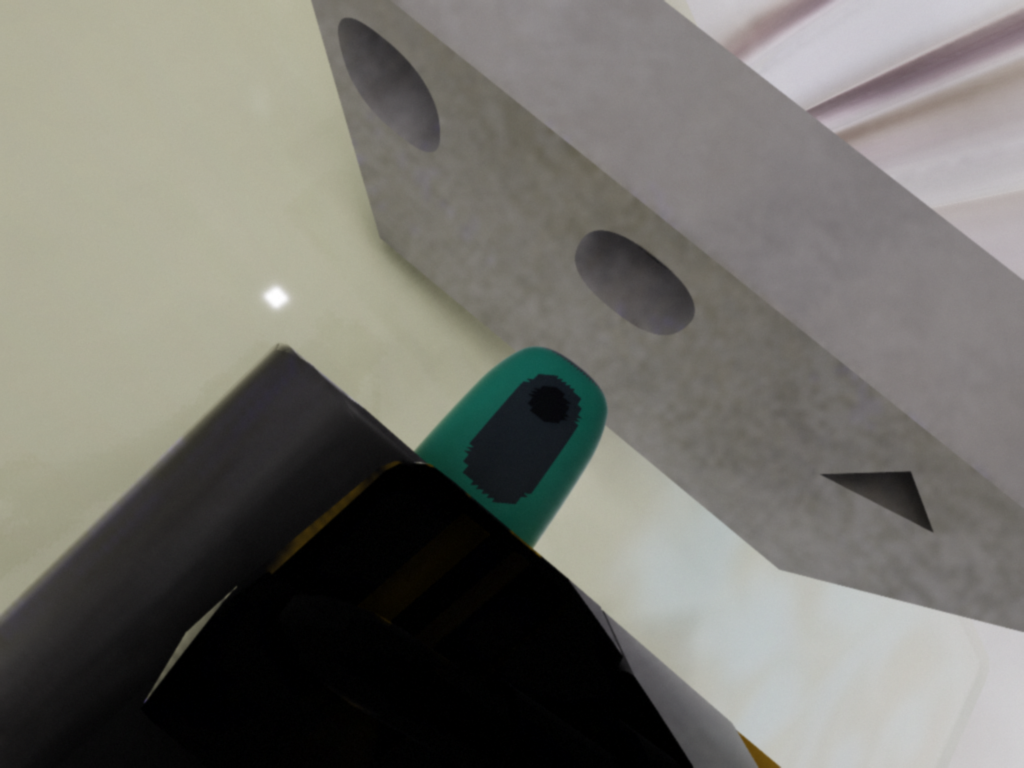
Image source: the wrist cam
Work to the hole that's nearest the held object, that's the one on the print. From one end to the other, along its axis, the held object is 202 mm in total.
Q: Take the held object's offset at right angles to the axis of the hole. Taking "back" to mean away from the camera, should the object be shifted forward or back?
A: back
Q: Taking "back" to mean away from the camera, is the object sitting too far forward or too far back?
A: too far forward
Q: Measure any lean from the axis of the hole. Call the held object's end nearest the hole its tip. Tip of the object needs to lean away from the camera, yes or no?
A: No
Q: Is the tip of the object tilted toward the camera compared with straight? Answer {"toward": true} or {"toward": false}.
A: {"toward": false}
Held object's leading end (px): (572, 370)
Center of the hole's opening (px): (630, 286)
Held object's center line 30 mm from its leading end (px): (485, 481)
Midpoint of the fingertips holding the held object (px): (436, 520)
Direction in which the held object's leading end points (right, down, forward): [0.61, -0.74, 0.27]
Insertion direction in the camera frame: [0.63, -0.74, 0.24]
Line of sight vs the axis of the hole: 58 deg
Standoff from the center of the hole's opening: 26.2 mm
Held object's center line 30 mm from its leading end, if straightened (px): (483, 480)
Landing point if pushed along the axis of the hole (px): (640, 287)
